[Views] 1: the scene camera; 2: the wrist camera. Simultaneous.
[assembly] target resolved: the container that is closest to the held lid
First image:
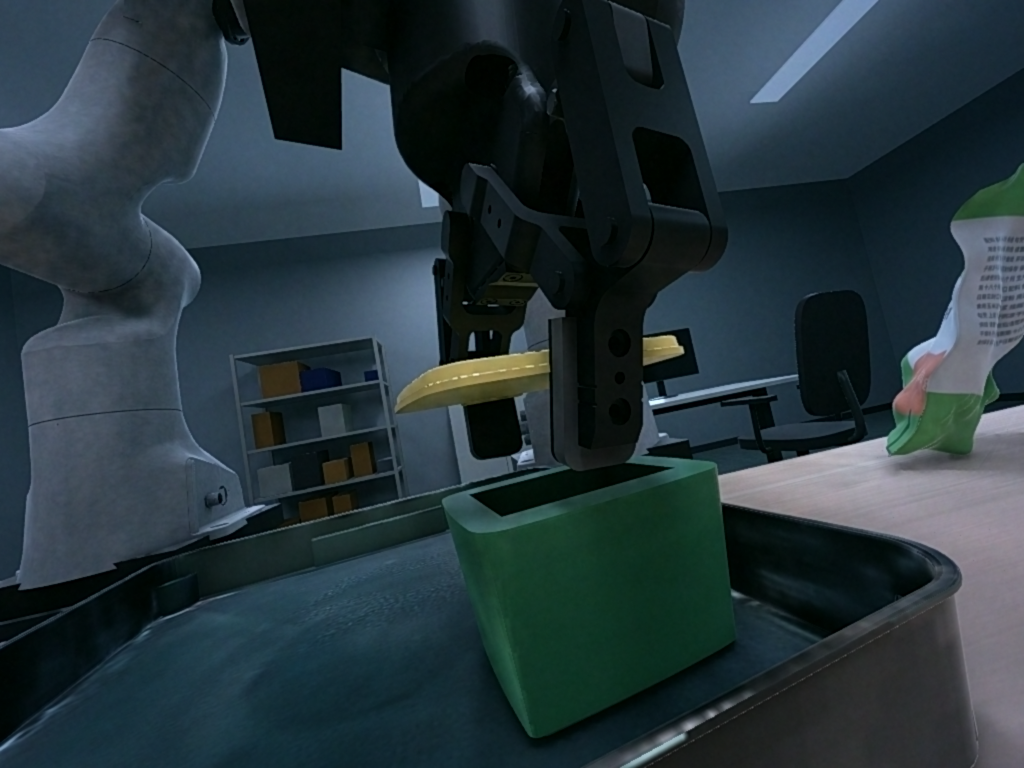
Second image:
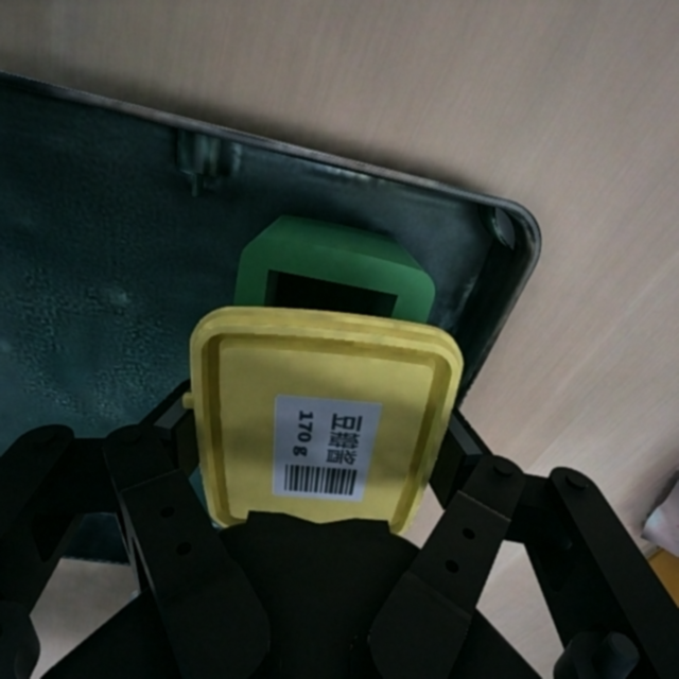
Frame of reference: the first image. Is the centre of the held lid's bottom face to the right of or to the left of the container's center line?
left
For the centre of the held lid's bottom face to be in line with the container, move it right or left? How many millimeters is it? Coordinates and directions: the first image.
right, 6.2 mm
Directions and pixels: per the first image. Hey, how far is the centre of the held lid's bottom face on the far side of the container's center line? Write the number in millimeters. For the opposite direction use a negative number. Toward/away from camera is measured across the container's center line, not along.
-2.9
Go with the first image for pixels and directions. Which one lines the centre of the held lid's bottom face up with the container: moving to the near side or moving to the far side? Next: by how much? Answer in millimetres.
far side, 2.9 mm
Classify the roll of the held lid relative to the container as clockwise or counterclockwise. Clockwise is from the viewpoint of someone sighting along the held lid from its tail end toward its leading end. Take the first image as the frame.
counterclockwise
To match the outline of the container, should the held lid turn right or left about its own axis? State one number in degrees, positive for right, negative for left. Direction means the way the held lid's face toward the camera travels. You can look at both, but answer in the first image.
-8
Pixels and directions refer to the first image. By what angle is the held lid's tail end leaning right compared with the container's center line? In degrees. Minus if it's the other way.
0
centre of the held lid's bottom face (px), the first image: (529, 389)
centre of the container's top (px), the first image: (565, 482)
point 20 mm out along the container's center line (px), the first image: (554, 426)
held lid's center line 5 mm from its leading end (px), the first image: (526, 375)
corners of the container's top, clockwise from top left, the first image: (436, 497), (615, 453), (739, 463), (465, 541)
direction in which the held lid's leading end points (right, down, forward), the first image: [0.19, 0.98, -0.08]
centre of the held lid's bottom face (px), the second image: (314, 436)
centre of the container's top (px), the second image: (321, 356)
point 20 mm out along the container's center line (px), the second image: (319, 389)
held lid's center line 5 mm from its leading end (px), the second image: (313, 448)
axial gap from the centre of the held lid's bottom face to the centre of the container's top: 34.7 mm
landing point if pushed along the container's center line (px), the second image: (319, 370)
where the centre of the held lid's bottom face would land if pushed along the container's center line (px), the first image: (548, 487)
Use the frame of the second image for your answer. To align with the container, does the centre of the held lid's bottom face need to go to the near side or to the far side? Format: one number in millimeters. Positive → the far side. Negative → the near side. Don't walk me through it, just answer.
-6.8
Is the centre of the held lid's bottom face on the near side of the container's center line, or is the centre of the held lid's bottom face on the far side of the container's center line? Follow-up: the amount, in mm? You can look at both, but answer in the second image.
far side, 6.8 mm
